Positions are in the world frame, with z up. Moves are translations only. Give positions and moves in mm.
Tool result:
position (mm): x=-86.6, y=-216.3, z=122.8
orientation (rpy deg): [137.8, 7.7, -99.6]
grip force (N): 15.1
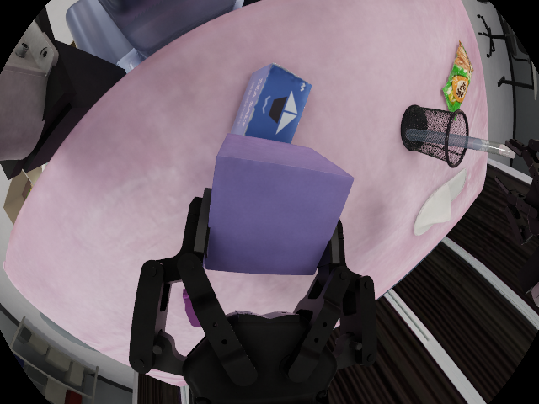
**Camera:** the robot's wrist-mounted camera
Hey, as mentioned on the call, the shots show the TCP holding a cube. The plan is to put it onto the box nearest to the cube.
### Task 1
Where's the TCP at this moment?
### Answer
x=-86.6, y=-216.3, z=122.8
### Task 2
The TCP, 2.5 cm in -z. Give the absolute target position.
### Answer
x=-86.6, y=-216.3, z=97.8
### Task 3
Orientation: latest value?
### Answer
[137.8, 7.7, -99.6]
